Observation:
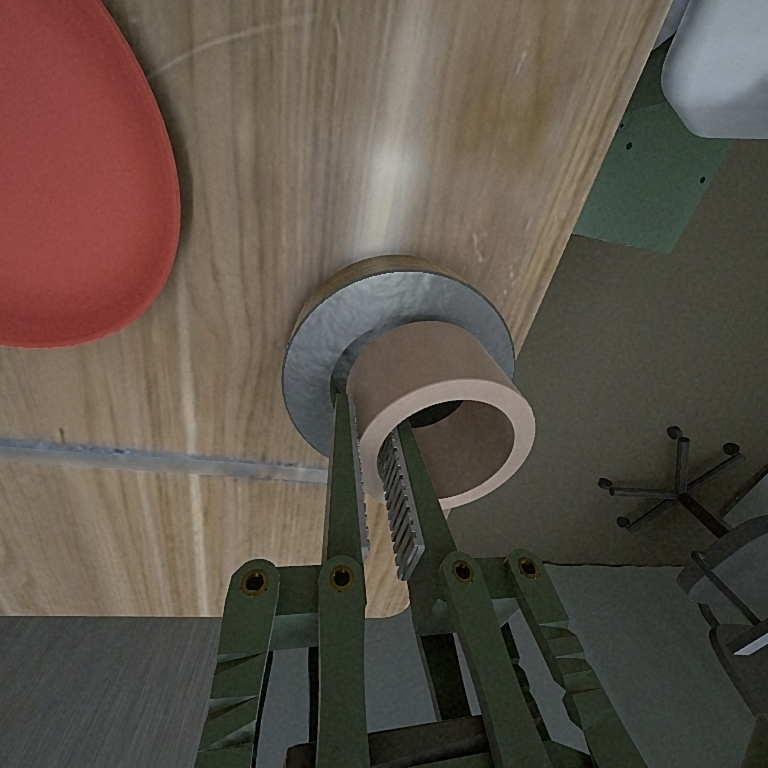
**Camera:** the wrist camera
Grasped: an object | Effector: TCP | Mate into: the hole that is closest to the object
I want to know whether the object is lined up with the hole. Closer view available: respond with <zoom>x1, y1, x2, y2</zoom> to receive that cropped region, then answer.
<zoom>250, 200, 530, 480</zoom>
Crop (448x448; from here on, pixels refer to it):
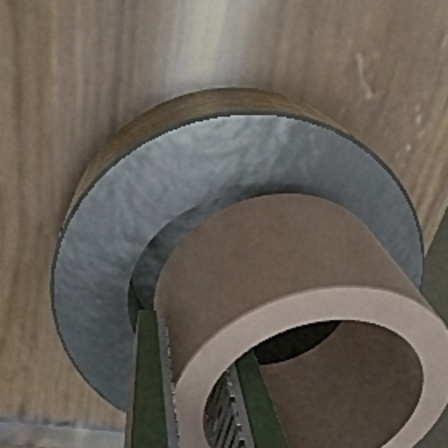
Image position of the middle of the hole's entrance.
(242, 303)
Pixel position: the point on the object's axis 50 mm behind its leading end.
(314, 409)
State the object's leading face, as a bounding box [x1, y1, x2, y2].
[153, 192, 382, 383]
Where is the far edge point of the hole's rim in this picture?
(270, 385)
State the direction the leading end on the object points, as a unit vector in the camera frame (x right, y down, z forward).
[-0.15, -0.57, 0.81]
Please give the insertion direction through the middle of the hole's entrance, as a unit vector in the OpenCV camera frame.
[-0.10, -0.50, 0.86]
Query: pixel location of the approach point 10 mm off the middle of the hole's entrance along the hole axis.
(246, 318)
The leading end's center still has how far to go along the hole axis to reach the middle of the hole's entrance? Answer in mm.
10 mm
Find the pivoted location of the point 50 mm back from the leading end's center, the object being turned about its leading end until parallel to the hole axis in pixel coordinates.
(306, 397)
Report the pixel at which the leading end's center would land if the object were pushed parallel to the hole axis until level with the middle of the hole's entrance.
(265, 285)
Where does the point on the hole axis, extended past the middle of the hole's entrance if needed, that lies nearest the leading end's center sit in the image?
(246, 318)
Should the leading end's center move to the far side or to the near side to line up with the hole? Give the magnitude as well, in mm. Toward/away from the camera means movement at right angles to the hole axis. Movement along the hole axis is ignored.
Far side, 4 mm
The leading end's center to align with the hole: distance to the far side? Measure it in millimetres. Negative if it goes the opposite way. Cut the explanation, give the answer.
4
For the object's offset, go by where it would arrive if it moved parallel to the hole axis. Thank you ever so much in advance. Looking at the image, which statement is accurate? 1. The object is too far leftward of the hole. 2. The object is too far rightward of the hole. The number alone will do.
2
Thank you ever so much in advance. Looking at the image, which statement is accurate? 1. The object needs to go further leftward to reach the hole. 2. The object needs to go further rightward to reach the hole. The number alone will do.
1
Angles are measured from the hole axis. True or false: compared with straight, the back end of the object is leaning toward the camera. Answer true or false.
false
